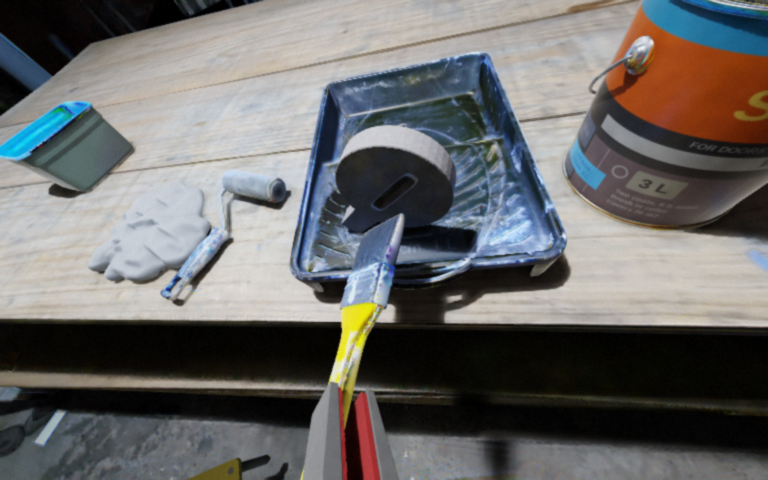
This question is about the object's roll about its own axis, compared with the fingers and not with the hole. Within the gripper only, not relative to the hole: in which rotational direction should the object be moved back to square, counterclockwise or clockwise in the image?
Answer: Counterclockwise
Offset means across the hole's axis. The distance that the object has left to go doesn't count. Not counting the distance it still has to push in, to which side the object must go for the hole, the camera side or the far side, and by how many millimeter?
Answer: To the camera side, 8.6 mm.
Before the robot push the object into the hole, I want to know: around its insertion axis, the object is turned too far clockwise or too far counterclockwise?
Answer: Too far clockwise
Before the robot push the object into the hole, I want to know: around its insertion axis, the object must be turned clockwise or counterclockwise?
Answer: Counterclockwise
